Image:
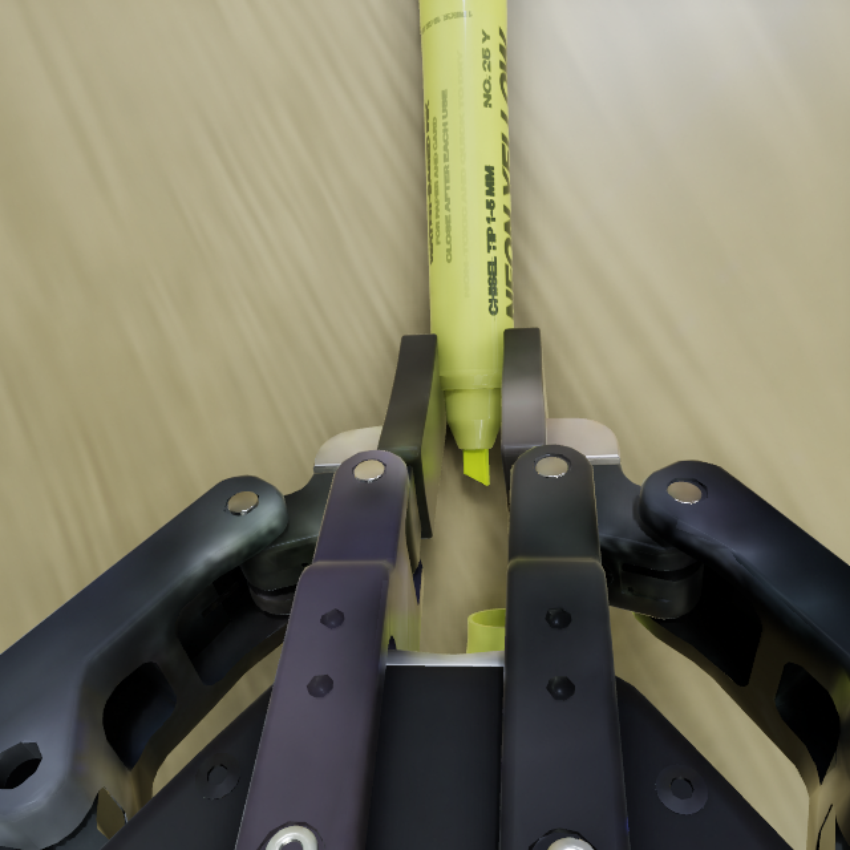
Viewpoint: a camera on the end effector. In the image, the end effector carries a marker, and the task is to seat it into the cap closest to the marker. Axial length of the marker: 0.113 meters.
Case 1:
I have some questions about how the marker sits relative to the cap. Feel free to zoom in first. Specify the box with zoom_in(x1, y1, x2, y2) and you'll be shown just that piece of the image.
zoom_in(280, 280, 720, 720)
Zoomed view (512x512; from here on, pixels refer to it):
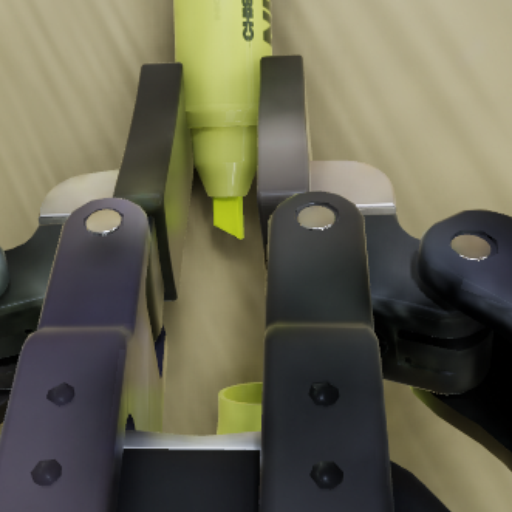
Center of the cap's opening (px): [260, 393]
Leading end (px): [234, 238]
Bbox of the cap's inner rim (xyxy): [223, 383, 298, 403]
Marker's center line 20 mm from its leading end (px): [230, 124]
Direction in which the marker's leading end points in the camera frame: [0.03, 1.00, 0.02]
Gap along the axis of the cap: 26.7 mm
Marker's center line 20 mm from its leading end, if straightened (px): [228, 124]
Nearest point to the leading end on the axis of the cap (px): [253, 239]
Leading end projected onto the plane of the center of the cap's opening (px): [241, 390]
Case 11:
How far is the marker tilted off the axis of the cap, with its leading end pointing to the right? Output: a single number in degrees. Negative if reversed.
-1
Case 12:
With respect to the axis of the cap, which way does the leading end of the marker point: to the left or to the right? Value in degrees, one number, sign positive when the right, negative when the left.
-1
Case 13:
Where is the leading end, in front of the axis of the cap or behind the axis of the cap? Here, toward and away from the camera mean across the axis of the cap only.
Behind
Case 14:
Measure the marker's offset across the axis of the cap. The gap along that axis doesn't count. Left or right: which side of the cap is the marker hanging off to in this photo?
left
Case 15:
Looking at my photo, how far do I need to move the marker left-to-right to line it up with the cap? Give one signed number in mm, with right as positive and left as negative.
+3.3 mm
